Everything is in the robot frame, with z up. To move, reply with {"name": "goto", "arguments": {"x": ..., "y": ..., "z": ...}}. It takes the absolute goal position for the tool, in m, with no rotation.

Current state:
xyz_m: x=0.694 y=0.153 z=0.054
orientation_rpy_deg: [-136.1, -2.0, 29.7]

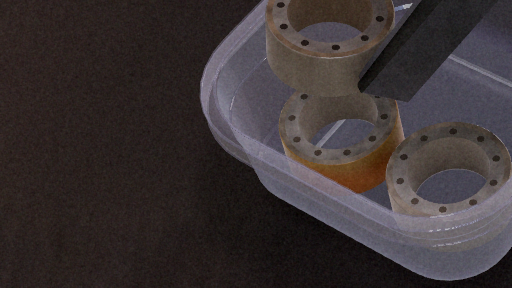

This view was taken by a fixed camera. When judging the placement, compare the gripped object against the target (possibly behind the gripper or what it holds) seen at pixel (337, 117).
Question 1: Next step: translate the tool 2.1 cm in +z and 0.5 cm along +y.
{"name": "goto", "arguments": {"x": 0.694, "y": 0.158, "z": 0.075}}
